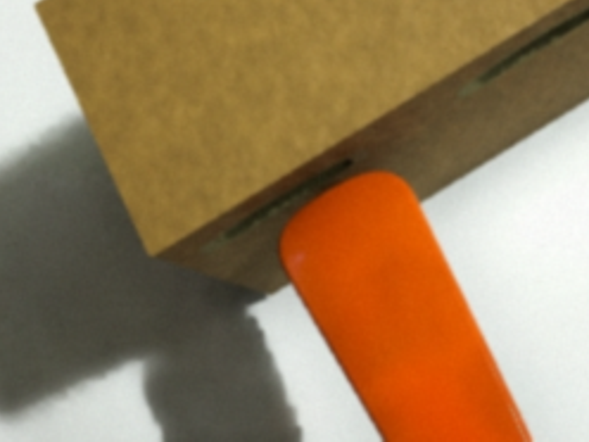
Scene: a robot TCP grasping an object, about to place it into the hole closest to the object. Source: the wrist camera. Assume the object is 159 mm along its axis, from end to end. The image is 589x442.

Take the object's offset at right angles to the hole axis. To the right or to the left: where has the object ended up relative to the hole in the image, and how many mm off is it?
To the right, 7 mm
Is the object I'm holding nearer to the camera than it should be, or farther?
It's farther than it should be.
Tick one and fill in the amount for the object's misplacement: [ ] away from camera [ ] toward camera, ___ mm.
Away from camera, 3 mm
